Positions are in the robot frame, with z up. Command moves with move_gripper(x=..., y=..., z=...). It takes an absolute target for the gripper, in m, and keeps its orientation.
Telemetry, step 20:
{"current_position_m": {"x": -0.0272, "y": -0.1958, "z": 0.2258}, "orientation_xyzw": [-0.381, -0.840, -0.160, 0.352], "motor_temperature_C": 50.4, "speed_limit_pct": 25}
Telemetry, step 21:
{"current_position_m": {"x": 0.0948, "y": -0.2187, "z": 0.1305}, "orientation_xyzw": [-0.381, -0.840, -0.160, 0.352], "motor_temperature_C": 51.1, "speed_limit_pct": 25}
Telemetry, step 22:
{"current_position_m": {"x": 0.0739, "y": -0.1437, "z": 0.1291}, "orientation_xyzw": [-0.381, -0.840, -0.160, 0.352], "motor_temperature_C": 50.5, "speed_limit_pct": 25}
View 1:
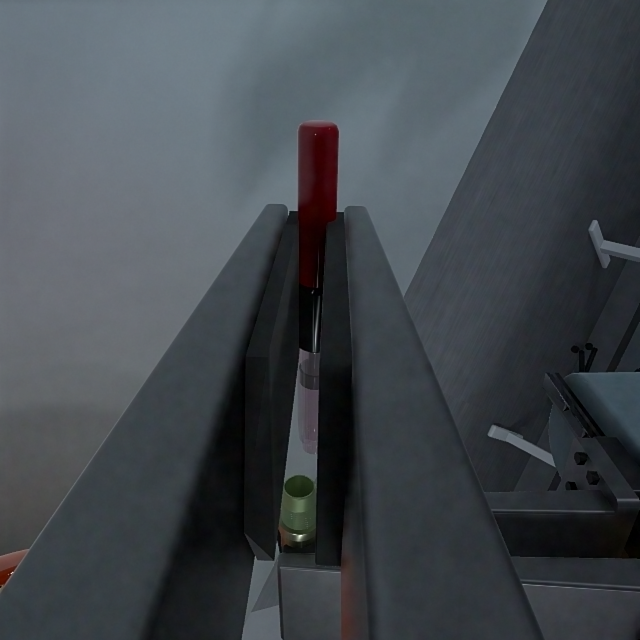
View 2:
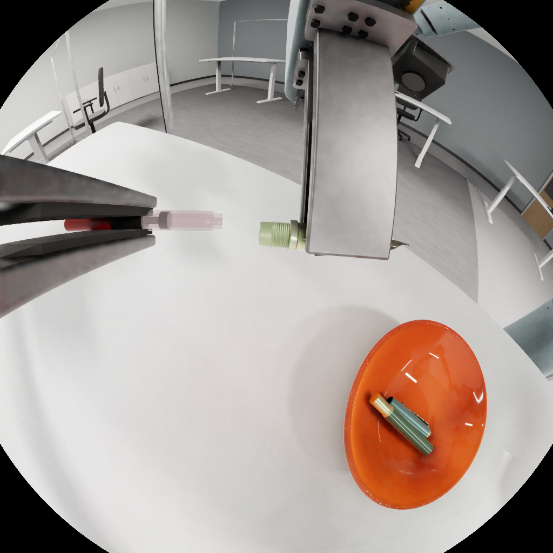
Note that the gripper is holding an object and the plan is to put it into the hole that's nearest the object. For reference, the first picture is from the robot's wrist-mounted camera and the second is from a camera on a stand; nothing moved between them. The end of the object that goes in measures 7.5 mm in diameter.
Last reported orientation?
[-0.381, -0.840, -0.160, 0.352]

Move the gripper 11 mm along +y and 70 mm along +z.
move_gripper(x=0.0739, y=-0.1327, z=0.1991)
